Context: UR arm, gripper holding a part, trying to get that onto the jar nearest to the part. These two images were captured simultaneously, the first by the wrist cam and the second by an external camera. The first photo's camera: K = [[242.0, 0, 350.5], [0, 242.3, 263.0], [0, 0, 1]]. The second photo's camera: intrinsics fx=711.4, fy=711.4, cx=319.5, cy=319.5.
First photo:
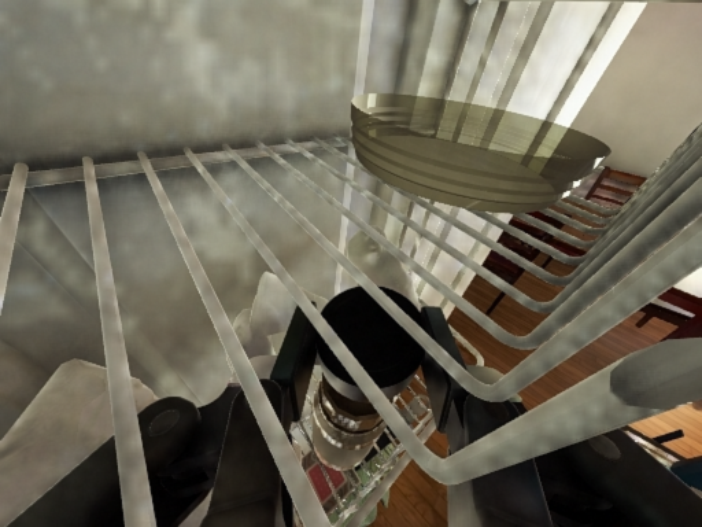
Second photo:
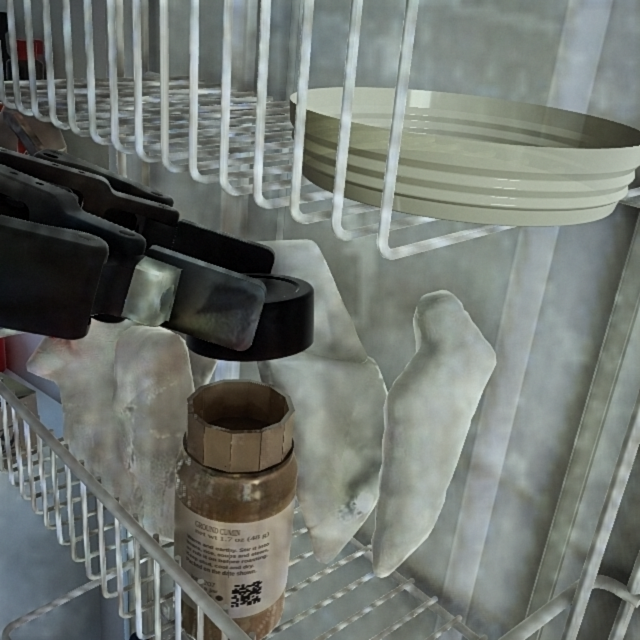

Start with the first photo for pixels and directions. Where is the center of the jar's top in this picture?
x=359, y=378
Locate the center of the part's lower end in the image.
x=368, y=348
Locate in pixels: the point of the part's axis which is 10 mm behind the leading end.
x=369, y=338
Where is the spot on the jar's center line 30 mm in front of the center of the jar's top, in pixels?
x=367, y=347
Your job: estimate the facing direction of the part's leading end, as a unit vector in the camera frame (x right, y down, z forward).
[0.02, 0.69, 0.72]
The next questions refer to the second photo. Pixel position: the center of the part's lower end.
x=250, y=339
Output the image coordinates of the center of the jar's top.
x=241, y=403
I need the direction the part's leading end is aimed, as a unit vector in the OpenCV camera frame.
[0.00, 0.96, 0.29]
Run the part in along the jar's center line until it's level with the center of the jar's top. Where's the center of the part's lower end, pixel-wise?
x=245, y=405
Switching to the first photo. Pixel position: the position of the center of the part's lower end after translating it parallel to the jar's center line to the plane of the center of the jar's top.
x=360, y=374
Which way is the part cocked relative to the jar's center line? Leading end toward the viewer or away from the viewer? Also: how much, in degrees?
7.1° away
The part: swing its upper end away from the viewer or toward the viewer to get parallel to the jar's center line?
away
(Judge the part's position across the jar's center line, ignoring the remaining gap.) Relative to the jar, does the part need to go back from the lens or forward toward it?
Forward toward the lens, 2 mm.
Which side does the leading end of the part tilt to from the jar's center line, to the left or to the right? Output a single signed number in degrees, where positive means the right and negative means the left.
5.2
